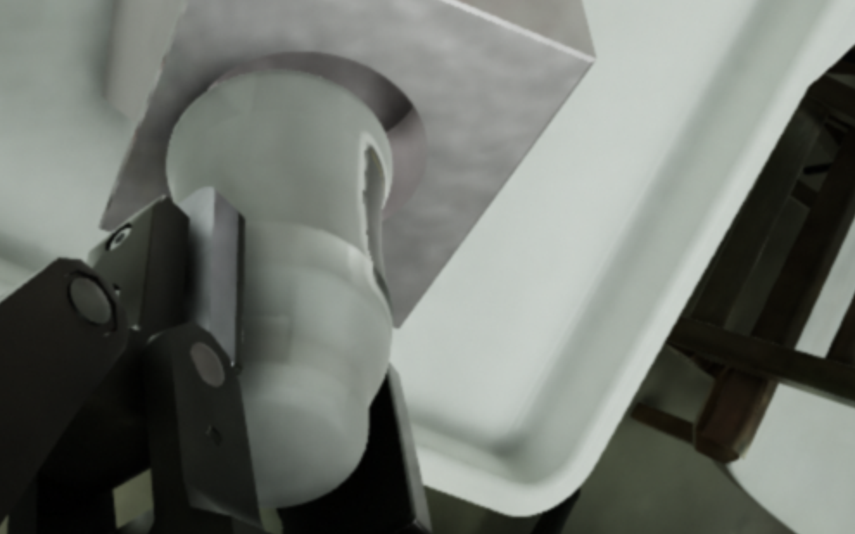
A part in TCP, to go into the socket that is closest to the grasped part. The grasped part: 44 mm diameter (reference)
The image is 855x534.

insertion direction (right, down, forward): [0.06, -0.63, 0.77]
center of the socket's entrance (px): [308, 151]
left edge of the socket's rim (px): [189, 134]
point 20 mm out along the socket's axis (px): [299, 219]
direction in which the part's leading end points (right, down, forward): [-0.02, -0.55, 0.83]
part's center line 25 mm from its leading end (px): [276, 246]
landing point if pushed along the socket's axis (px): [283, 148]

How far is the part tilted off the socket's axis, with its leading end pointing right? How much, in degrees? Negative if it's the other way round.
-4
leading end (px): [280, 166]

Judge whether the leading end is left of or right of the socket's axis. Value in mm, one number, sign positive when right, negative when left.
-5.1

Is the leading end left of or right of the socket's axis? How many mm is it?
left, 5.1 mm

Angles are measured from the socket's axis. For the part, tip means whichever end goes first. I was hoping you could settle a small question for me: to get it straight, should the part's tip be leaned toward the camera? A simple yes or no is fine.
Yes
